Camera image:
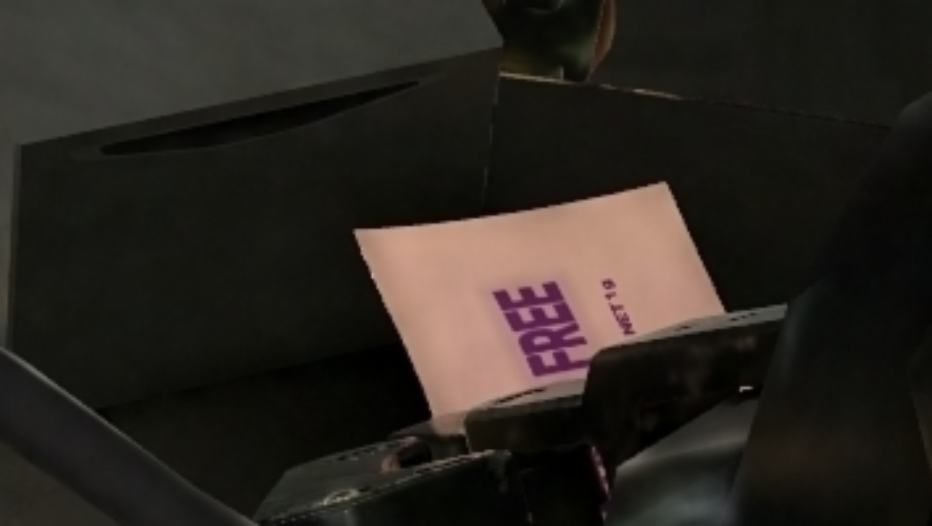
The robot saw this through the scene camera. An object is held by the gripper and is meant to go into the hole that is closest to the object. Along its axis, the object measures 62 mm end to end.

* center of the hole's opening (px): [259, 125]
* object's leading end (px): [509, 209]
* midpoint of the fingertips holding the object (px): [621, 470]
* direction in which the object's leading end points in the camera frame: [-0.29, -0.69, 0.66]
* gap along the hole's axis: 13.6 mm
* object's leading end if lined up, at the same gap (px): [303, 210]
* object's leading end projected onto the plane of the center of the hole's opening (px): [463, 126]

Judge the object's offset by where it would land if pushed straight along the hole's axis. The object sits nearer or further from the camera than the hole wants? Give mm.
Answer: Further, 15.9 mm.

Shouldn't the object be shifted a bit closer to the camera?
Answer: Yes

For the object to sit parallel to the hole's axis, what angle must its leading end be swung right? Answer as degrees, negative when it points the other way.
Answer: -4.2

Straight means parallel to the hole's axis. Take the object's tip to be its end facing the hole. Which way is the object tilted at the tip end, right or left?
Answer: Right
